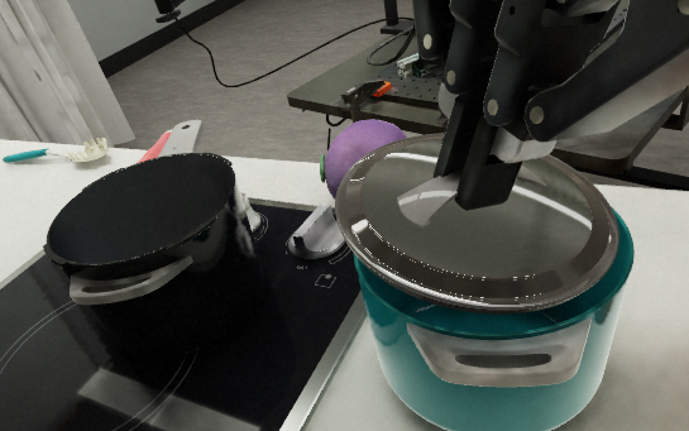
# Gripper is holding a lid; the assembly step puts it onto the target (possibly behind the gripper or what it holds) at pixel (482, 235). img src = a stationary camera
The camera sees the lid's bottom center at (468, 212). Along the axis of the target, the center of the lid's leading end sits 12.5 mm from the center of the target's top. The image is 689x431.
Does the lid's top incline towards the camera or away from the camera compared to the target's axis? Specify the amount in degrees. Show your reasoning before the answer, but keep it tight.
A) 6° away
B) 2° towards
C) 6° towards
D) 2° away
If it were straight, the lid would be seen about 54° from end-on
It's seen about 52° from end-on
Its top leans 54 - 52 = 2° towards the camera, so its bottom points away from the camera
Final answer: B
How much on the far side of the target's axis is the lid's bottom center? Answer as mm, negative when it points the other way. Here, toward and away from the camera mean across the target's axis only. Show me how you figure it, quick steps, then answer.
Bottom at (468, 212), target at (482, 235)
Gap along the axis ≈ 12.5 mm
Pushed straight on, it lands at (469, 235)
Its miss has a component of 0.5 px away from the camera
Scale that way ≈ 1.42 px/mm
Offset = 0.5 / 1.42 = 0.4 mm
Final answer: 0.4
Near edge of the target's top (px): (486, 336)
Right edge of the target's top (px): (632, 232)
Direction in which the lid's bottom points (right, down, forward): [0.03, 0.74, 0.67]
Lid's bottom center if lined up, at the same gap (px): (482, 212)
